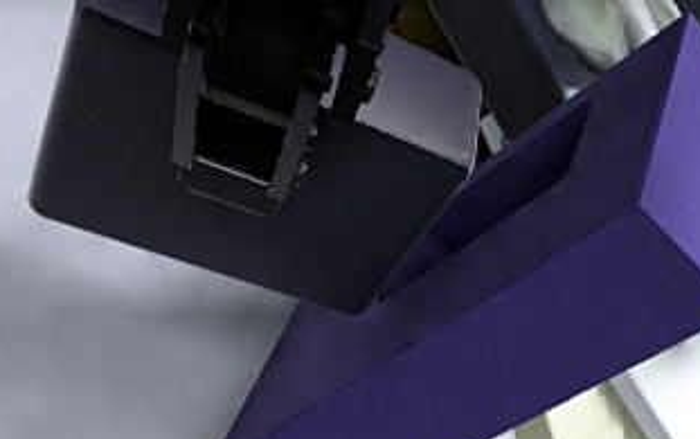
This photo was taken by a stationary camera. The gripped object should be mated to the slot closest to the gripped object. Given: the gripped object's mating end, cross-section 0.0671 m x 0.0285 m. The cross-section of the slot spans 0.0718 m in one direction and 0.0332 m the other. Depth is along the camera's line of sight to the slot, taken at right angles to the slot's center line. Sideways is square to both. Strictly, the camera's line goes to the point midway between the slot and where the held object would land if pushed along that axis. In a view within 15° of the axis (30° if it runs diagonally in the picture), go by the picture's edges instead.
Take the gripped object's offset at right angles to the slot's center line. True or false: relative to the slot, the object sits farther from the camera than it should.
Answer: False
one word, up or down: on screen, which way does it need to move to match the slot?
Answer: up
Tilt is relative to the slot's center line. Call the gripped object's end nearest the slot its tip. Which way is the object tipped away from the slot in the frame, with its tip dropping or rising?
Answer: rising
